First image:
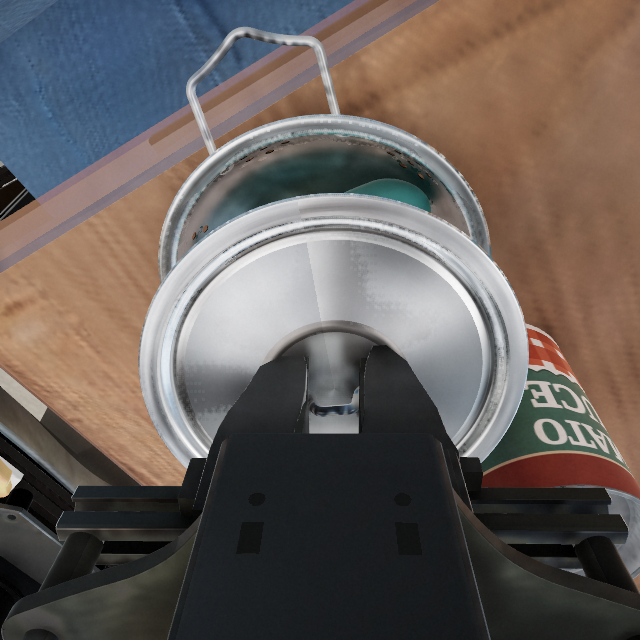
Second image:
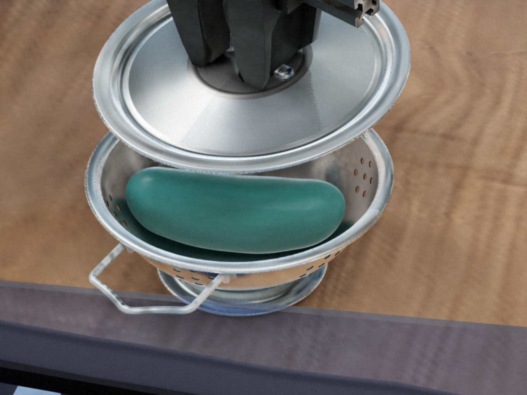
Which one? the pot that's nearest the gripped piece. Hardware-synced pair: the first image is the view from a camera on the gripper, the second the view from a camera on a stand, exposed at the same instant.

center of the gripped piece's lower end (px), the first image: (333, 378)
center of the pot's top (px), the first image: (325, 284)
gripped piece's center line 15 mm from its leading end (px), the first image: (336, 413)
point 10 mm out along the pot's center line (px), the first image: (326, 302)
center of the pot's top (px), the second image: (239, 169)
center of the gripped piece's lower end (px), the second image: (251, 69)
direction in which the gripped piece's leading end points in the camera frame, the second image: [0.11, 0.72, 0.68]
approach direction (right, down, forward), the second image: [0.01, 0.79, 0.61]
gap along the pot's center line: 34.5 mm
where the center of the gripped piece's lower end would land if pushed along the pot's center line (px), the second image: (253, 157)
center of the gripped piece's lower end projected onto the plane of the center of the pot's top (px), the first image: (329, 305)

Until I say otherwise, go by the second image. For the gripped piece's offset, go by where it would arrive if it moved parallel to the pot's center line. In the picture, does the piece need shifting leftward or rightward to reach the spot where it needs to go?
It needs shifting leftward.

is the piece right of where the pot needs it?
yes

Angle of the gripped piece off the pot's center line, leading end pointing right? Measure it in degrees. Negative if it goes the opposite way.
5.4

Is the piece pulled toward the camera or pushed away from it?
pushed

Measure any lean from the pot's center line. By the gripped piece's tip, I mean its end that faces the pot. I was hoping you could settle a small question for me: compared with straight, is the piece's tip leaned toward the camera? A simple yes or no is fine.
No

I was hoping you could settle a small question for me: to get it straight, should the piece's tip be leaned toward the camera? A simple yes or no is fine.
Yes
